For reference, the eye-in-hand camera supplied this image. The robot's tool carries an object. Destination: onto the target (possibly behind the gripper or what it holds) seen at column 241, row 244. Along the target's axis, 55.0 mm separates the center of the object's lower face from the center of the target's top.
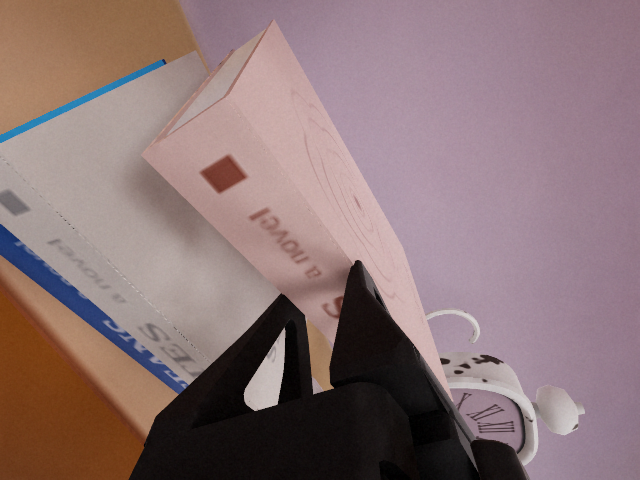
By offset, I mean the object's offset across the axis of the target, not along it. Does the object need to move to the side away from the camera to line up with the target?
No

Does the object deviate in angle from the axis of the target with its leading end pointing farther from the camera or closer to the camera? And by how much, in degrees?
0°

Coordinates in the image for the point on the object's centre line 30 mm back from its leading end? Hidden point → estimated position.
[358, 219]

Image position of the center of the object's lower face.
[319, 236]

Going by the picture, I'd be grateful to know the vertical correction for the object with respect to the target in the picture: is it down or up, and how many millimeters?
Up, 7.1 mm

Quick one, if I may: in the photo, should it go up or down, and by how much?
Up, 7.1 mm

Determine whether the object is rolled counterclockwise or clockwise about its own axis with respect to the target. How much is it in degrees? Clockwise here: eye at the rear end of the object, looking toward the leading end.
Counterclockwise, 4°

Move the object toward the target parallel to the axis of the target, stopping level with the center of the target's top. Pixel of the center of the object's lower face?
[252, 252]

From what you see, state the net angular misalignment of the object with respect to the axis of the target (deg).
11°
